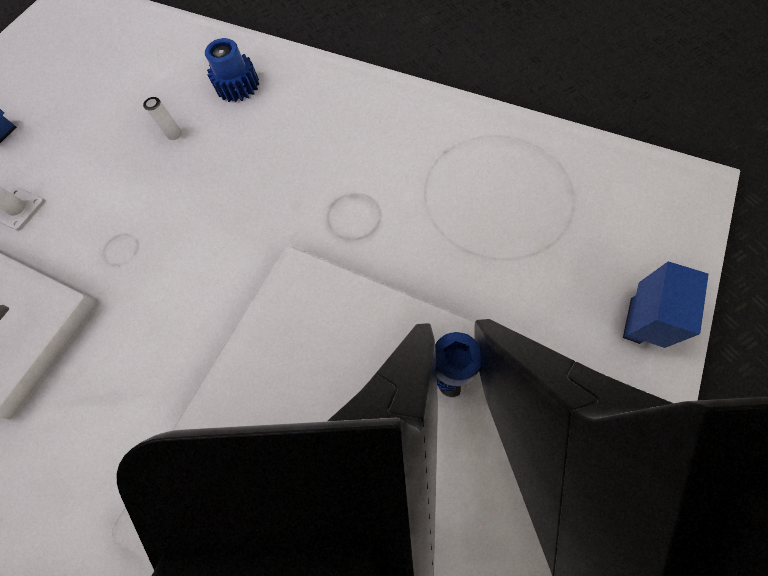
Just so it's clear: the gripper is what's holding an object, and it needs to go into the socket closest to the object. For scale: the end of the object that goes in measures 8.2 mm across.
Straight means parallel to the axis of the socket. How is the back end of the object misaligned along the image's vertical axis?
Tilted up
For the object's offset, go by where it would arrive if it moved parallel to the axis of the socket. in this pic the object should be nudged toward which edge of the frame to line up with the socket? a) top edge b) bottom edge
b
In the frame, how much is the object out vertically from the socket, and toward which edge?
1.0 mm, toward the top edge
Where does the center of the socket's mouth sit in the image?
[451, 382]
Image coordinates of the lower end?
[447, 378]
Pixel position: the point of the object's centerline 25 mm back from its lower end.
[456, 358]
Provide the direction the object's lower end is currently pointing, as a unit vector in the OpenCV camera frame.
[0.05, 0.42, 0.91]
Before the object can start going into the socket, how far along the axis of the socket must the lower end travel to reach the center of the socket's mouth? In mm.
Unclear from nearly end-on: about 0 to 6 mm. A look from the side would help.
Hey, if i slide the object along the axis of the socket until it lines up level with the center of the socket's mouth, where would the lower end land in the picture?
[446, 379]
